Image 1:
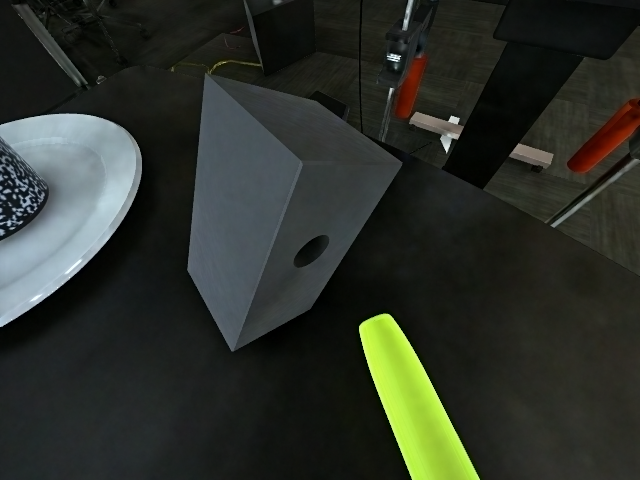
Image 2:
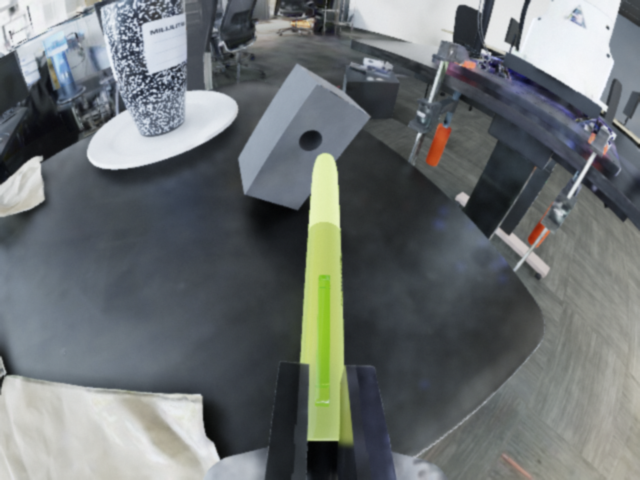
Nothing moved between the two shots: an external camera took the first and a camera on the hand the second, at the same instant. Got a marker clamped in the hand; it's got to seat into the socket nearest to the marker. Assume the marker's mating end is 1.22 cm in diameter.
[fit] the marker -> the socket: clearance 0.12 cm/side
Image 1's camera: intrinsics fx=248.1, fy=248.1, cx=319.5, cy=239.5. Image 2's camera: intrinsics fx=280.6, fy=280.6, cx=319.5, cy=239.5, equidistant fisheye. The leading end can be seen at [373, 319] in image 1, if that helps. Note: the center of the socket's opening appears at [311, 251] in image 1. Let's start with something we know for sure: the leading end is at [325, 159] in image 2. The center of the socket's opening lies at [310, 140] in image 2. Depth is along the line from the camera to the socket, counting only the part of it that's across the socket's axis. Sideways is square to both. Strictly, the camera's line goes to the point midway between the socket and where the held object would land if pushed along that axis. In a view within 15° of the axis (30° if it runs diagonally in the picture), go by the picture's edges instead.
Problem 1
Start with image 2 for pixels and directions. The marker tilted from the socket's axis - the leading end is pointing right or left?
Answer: Right

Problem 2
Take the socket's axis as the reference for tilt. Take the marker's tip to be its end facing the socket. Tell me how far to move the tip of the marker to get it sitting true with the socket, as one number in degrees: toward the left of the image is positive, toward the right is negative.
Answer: 17°

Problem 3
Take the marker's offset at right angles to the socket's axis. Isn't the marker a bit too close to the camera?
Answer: Yes

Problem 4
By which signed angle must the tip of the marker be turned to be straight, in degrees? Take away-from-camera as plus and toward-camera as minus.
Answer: -9°
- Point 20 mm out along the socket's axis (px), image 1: [353, 298]
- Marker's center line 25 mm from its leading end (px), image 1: [423, 432]
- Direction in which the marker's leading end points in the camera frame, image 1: [-0.33, -0.81, 0.48]
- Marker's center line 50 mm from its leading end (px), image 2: [324, 231]
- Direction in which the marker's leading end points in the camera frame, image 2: [0.02, -0.76, 0.65]
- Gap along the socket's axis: 28.2 mm
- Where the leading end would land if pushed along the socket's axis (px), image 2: [310, 134]
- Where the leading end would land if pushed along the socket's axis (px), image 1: [309, 246]
